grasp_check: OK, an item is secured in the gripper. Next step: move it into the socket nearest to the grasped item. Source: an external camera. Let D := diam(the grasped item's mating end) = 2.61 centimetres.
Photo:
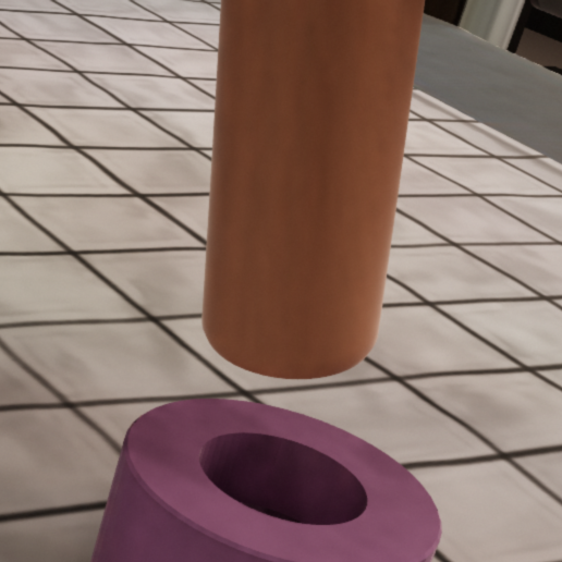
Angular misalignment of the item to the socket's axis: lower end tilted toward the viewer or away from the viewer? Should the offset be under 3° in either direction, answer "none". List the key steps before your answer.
If it were straight, the item would be seen about 68° from end-on
It's seen about 57° from end-on
Its back end leans 68 - 57 = 11° toward the viewer, so its lower end points away from the viewer
So: Away

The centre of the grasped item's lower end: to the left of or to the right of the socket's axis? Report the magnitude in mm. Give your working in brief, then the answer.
Lower end at [288, 335], socket at [283, 476]
Gap along the axis ≈ 25.9 mm
Pushed straight in, it lands at [241, 481]
Its miss has a component of 38.1 px to the left
Scale that way ≈ 6.38 px/mm
Offset = 38.1 / 6.38 = 6.0 mm
So: Left, 6.0 mm

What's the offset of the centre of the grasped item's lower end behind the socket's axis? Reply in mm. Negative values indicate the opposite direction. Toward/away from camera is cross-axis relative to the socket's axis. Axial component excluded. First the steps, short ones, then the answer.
Lower end at [288, 335], socket at [283, 476]
Gap along the axis ≈ 25.9 mm
Pushed straight in, it lands at [241, 481]
Its miss has a component of 17.8 px toward the viewer
Scale that way ≈ 2.85 px/mm
Offset = 17.8 / 2.85 = 6.2 mm
So: -6.2
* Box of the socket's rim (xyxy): [199, 433, 367, 524]
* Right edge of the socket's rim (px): [367, 504]
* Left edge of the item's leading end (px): [204, 321]
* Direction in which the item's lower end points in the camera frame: [0.02, 0.81, 0.59]
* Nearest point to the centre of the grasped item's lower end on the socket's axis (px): [331, 332]
